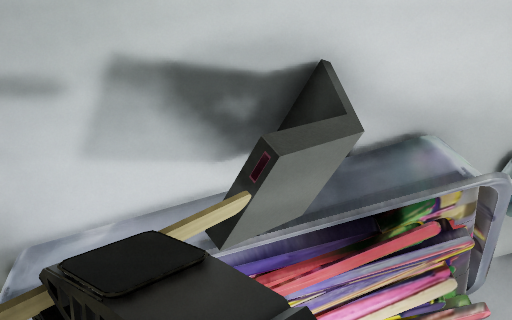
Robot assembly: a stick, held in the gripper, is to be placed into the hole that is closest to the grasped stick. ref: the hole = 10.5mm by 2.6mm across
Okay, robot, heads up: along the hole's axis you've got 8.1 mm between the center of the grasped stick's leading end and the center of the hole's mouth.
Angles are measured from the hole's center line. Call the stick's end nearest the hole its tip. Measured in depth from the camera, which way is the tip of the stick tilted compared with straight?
Away from the camera
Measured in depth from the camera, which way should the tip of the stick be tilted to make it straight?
Toward the camera
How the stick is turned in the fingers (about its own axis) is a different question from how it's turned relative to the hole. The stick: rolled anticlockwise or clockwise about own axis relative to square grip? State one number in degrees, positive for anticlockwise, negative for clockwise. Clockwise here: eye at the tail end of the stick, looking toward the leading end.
-2
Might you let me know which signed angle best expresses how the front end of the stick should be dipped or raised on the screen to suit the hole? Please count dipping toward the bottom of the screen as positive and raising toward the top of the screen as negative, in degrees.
+4°
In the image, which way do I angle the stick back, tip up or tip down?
Tip down
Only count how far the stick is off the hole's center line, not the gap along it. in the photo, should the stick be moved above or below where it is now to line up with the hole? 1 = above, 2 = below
1
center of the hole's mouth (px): [259, 167]
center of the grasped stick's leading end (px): [247, 199]
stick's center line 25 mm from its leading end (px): [188, 228]
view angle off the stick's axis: 45°
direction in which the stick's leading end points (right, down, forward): [0.62, -0.26, 0.74]
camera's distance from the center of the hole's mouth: 16.9 cm
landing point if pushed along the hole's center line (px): [264, 192]
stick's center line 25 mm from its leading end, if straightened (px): [183, 222]
